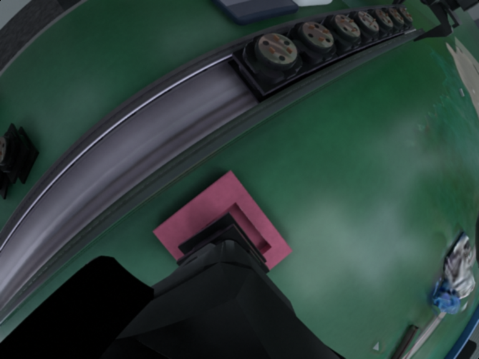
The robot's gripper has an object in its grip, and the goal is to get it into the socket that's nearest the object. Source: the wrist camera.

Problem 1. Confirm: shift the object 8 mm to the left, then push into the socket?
No. That move goes the wrong way. Swing the object's rear end 6 degrees to the right and 9 degrees toward the viewer, pivoting on its leading end. Move the object 8 mm to the right. Then guide it straight in.
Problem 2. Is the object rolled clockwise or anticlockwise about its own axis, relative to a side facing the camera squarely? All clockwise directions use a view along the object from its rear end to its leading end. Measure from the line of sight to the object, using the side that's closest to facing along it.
Anticlockwise
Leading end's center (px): (223,253)
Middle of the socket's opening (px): (232,243)
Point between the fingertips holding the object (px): (222,272)
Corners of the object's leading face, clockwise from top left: (178,244), (228,210), (266,258), (218,287)
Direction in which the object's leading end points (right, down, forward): [-0.10, -0.15, 0.98]
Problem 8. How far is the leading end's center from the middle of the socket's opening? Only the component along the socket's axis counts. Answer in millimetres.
Hard to tell from this far: about 15 to 31 mm. A closer look would settle it.
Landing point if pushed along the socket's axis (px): (221,245)
